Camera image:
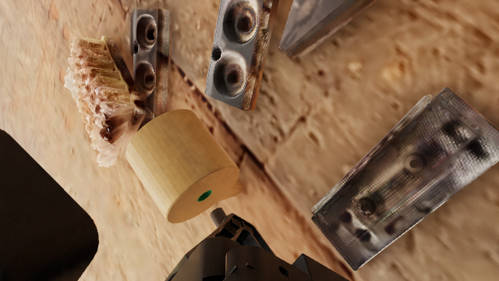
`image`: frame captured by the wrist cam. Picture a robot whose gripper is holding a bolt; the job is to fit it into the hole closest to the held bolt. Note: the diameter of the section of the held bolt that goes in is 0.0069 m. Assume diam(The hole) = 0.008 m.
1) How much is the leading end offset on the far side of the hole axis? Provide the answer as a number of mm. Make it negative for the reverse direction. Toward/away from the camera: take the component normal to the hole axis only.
3.4
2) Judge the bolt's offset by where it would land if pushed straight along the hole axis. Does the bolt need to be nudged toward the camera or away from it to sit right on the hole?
Toward it
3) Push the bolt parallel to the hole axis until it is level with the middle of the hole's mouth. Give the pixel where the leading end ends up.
x=206, y=197
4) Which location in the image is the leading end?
x=215, y=210
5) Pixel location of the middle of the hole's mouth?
x=204, y=195
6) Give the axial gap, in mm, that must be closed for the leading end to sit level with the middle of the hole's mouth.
8.1 mm
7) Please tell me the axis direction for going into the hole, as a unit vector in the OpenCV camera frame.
[-0.60, -0.71, 0.36]
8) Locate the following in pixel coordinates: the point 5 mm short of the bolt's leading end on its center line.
x=220, y=219
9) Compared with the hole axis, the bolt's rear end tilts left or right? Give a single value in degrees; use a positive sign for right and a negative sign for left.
-5
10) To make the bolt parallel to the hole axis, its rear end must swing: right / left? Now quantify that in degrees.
5° right
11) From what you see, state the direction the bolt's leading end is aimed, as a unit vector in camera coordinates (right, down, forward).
[-0.53, -0.76, 0.38]
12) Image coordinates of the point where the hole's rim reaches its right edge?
x=211, y=190
